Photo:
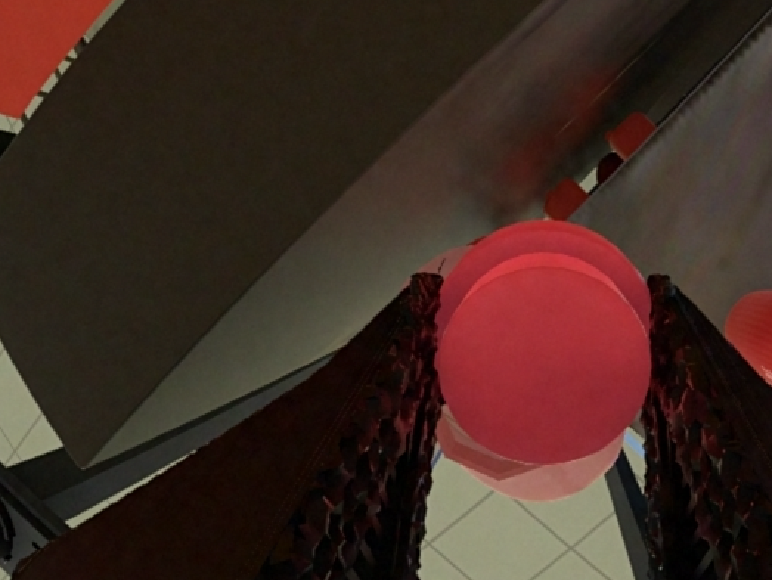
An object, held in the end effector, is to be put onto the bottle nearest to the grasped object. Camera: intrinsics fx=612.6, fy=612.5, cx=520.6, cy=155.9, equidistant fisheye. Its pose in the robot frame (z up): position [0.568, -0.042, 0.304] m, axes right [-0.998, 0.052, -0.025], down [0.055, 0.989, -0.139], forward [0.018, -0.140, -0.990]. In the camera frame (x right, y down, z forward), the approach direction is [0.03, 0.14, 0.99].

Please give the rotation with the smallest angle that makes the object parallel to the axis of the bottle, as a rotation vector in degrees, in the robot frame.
[5, -1, 0]

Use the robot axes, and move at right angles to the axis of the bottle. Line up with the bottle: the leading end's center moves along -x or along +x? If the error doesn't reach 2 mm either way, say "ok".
+x

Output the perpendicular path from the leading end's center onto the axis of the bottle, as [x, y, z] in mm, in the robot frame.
[9.2, 18.3, 0.0]

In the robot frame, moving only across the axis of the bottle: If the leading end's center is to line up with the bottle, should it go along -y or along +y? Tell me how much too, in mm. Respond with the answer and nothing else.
+y, 18.3 mm

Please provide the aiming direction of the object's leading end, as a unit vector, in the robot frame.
[-0.01, -0.09, -1.00]

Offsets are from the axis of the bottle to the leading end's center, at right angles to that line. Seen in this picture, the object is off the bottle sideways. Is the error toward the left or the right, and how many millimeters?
Toward the right, 8.2 mm

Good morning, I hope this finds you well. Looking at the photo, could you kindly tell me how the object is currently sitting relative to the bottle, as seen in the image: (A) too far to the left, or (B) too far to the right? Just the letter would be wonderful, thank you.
B

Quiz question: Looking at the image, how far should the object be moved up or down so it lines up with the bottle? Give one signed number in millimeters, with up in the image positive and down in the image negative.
-18.8 mm

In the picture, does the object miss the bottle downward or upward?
It misses upward in the picture.

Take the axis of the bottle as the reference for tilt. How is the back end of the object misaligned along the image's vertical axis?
Tilted down

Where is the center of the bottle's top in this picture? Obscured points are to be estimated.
(500, 409)

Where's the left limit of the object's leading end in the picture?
(438, 324)

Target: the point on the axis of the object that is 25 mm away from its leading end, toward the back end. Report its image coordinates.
(544, 368)

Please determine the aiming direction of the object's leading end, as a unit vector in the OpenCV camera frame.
[0.03, 0.05, 1.00]

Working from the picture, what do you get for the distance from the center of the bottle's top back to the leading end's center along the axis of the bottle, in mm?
13.2 mm

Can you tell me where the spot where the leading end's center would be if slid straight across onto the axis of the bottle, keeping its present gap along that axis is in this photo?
(496, 429)

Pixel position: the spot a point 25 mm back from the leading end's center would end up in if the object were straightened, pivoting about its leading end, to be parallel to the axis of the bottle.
(546, 351)

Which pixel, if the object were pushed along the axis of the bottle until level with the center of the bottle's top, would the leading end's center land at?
(543, 316)
